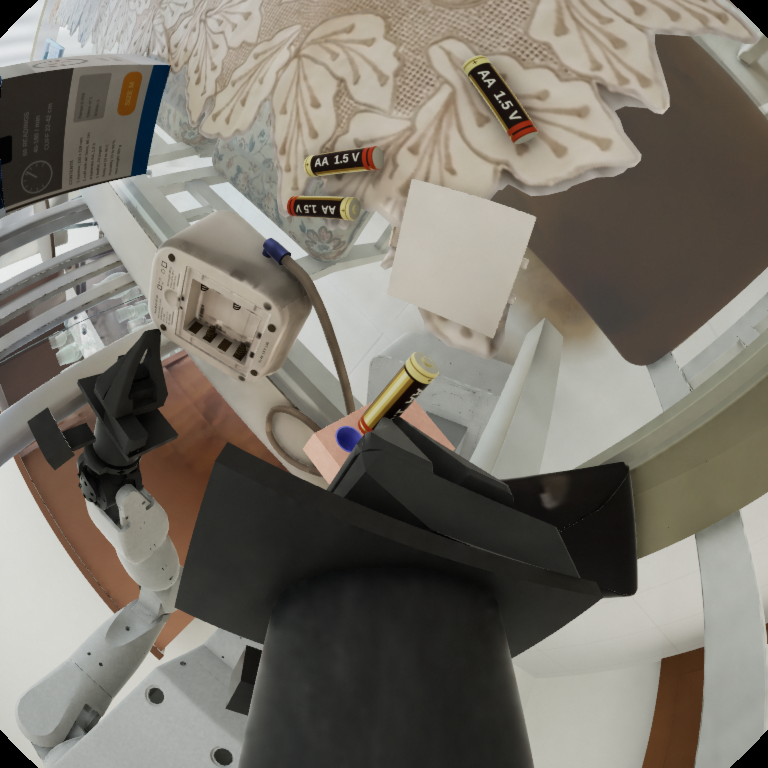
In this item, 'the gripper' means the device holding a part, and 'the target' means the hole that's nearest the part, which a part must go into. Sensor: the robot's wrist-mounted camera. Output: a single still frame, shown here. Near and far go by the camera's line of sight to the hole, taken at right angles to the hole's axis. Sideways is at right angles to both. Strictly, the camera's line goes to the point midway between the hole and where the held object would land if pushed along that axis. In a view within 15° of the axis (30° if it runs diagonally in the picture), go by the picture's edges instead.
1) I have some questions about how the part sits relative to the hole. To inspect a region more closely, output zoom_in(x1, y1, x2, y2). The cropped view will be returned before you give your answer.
zoom_in(310, 340, 460, 490)
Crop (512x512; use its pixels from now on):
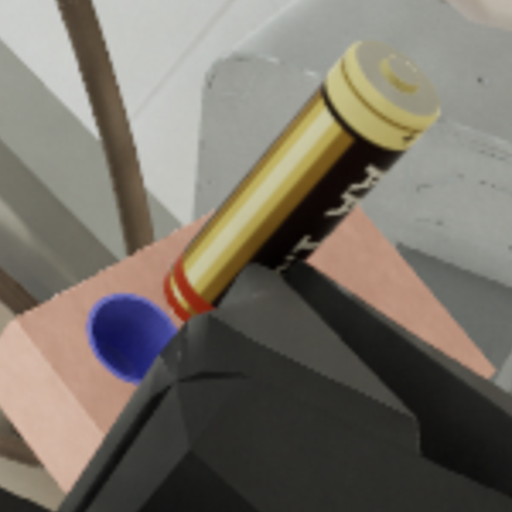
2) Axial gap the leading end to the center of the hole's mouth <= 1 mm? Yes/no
No
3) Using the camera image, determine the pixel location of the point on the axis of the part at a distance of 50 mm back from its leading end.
[403, 71]
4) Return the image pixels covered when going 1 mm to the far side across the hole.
4.7
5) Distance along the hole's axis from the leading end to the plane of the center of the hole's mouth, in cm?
2.2 cm
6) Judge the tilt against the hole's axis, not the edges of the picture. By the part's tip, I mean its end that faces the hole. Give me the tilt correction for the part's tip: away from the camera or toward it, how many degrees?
Away from the camera, 7°
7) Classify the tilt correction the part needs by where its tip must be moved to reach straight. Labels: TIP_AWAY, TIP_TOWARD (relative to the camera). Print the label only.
TIP_AWAY
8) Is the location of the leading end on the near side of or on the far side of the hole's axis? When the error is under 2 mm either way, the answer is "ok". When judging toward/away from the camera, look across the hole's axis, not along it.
Near side
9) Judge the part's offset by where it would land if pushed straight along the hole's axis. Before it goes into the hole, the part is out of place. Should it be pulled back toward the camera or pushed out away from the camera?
Pushed out
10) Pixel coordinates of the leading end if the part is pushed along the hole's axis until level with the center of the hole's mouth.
[139, 369]
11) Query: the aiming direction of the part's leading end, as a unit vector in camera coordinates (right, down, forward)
[-0.53, 0.65, 0.55]
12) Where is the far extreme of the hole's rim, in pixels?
[159, 312]
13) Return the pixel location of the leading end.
[202, 302]
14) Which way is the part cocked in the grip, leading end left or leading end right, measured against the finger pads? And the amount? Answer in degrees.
Left, 3°
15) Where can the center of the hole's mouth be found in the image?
[134, 338]
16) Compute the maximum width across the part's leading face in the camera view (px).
96 px
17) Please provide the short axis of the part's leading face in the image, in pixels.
62 px
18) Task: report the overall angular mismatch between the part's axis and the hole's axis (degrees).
7°
